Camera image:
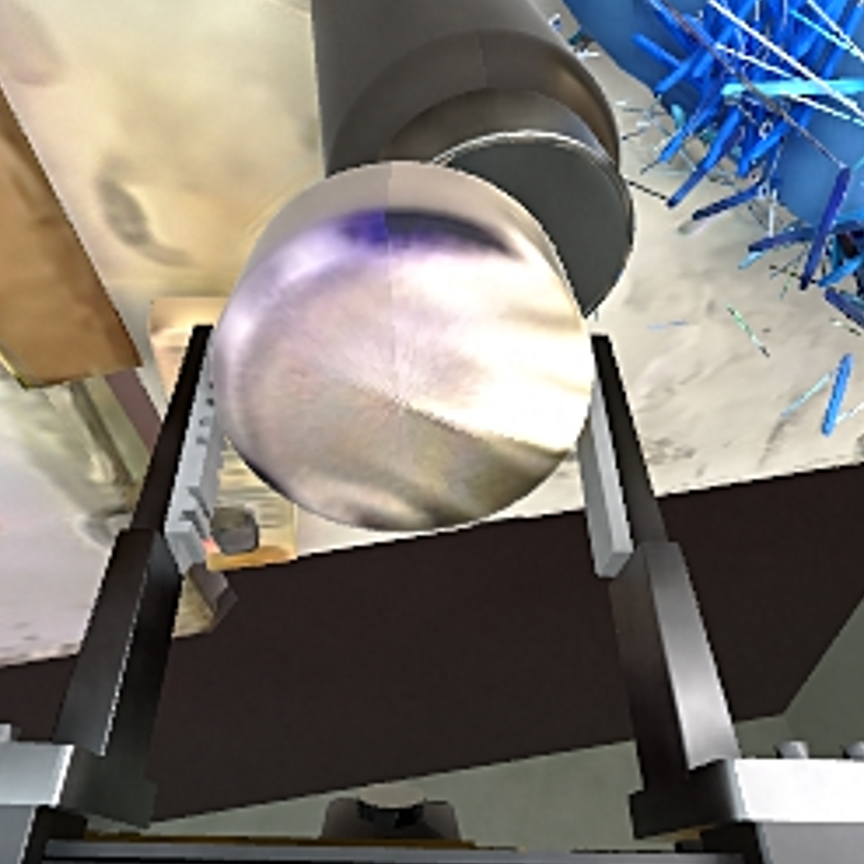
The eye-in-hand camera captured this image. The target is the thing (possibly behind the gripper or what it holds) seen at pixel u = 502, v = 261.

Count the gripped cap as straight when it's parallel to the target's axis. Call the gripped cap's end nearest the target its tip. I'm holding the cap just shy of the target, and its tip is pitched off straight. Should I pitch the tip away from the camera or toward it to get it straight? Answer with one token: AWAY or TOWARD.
TOWARD

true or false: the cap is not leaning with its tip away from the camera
false

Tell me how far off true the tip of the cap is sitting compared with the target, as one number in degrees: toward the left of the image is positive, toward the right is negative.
-5°

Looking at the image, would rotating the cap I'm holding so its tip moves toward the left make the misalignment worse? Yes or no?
No

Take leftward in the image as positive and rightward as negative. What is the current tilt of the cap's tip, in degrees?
-5°

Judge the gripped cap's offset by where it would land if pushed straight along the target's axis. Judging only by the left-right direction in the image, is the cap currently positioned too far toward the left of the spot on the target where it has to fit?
Yes

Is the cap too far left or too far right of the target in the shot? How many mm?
Left, 24.0 mm

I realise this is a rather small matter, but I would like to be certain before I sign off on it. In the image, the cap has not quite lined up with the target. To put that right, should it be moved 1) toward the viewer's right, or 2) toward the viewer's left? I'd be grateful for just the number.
1
